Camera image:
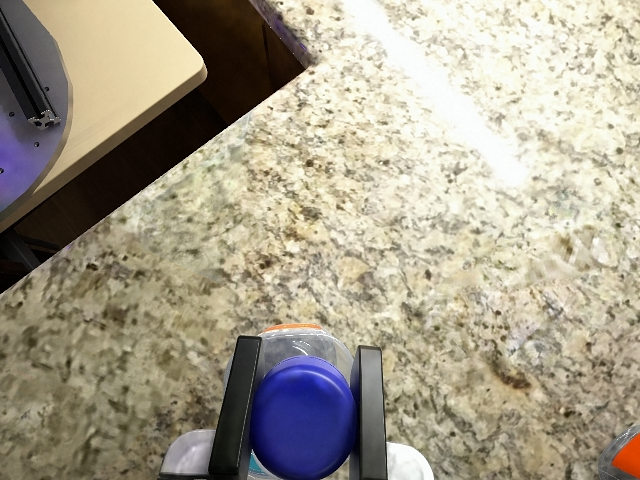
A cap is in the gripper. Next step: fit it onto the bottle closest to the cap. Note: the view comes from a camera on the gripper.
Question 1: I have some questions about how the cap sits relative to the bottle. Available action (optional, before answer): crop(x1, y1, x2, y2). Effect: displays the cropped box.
crop(170, 210, 440, 480)
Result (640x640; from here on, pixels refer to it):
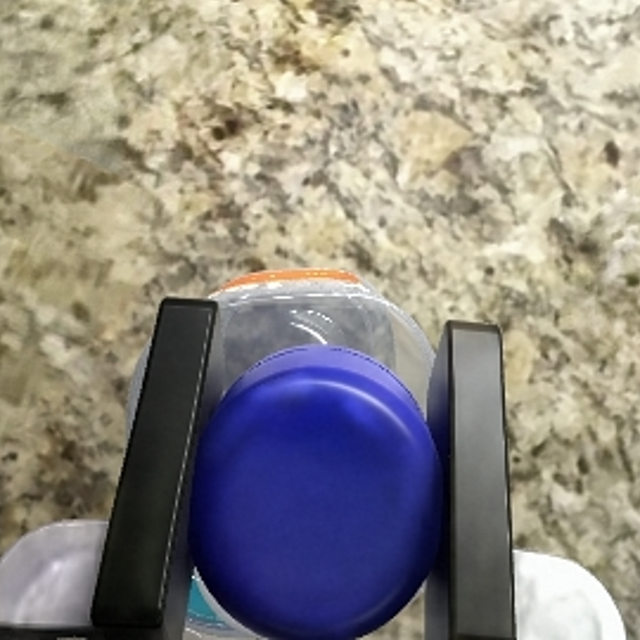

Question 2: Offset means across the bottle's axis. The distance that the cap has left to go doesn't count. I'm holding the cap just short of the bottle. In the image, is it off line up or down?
up

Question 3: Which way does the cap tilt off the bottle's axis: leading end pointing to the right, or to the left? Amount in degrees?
right, 2°

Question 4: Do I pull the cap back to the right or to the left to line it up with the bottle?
left

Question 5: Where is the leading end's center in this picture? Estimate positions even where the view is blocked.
[317, 462]

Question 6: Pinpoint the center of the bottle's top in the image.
[280, 543]

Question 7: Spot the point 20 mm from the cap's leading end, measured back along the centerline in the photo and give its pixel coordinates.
[314, 505]

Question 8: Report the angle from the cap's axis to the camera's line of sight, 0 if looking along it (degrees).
13°

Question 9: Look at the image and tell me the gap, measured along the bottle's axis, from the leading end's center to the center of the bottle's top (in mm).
7 mm

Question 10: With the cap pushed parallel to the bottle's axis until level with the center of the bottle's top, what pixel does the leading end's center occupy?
[317, 450]

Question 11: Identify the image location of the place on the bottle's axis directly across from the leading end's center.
[279, 561]

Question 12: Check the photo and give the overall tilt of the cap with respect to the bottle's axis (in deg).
2°
